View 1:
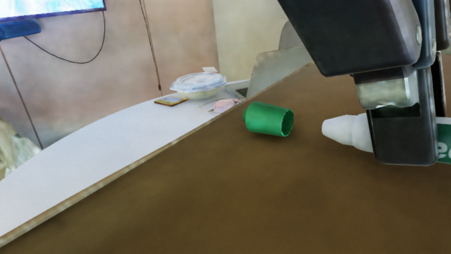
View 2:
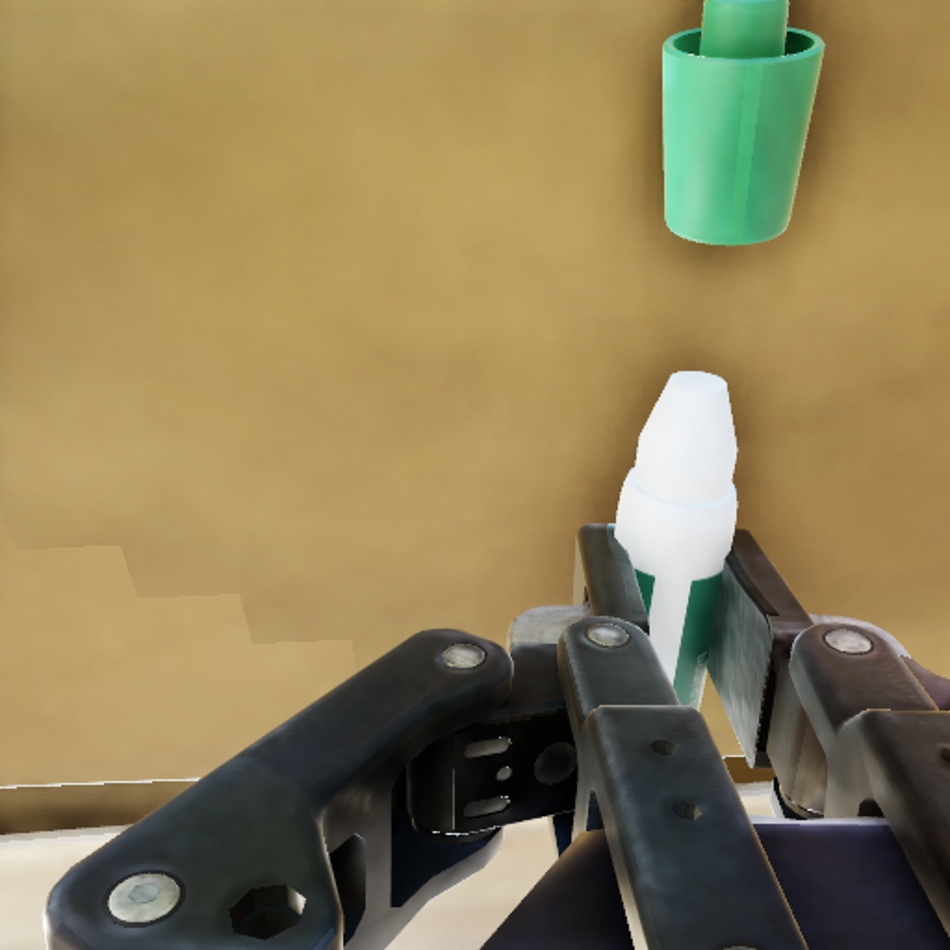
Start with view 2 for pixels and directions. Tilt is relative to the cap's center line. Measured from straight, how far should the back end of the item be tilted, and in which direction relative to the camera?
9°, away from the camera

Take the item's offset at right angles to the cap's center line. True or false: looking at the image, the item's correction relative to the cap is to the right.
True

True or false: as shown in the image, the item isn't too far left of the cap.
False

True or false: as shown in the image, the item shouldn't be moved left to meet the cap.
True

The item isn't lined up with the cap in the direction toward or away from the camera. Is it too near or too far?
Too near

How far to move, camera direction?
3.4 mm away from the camera.

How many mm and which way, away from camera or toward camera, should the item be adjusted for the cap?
3.4 mm away from the camera.

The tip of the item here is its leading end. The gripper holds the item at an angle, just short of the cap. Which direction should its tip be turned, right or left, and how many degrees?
Left, 4 degrees

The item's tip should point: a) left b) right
a

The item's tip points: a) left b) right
b
